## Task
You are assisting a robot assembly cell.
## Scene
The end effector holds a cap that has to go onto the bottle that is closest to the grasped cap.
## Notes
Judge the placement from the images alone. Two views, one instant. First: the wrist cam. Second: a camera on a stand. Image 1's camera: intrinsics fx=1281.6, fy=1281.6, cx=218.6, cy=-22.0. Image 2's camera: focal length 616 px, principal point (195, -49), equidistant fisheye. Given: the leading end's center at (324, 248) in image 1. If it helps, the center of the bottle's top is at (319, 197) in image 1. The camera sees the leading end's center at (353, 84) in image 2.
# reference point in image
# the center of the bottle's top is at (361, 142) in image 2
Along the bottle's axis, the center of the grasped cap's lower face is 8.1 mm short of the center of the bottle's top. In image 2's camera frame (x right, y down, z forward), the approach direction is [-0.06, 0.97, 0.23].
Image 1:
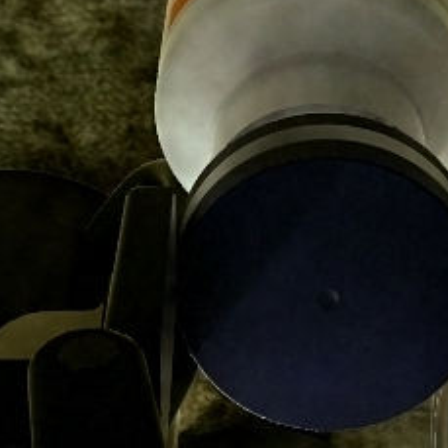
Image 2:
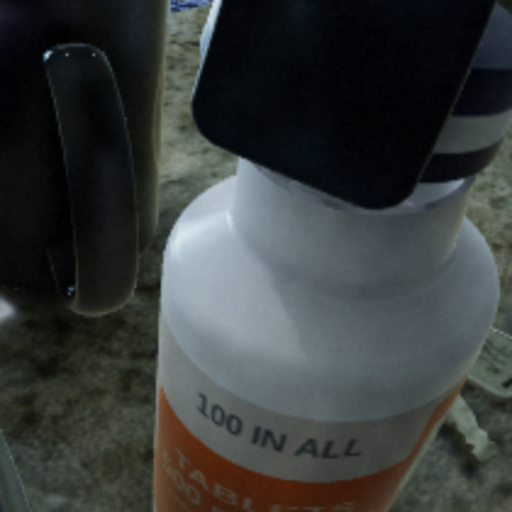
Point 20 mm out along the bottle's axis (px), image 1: (325, 295)
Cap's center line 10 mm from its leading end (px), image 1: (327, 285)
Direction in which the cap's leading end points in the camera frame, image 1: [0.04, -0.28, 0.96]
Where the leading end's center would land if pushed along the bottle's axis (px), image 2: (344, 140)
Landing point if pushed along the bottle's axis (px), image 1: (322, 211)
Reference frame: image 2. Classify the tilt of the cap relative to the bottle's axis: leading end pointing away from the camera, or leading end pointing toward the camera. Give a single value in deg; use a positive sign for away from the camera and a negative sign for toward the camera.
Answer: 1
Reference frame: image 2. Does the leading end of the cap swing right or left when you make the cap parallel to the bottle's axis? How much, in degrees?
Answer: Right, 12 deg
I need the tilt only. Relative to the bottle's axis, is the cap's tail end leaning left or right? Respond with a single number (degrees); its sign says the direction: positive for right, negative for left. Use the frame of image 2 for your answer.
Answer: 12
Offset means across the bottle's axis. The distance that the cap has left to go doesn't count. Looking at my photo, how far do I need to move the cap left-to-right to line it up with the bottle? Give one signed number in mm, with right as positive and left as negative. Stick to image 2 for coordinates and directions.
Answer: +2.4 mm
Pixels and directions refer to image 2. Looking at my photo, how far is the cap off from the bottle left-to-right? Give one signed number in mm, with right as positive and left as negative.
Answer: -2.4 mm
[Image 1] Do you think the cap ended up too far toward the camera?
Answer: No
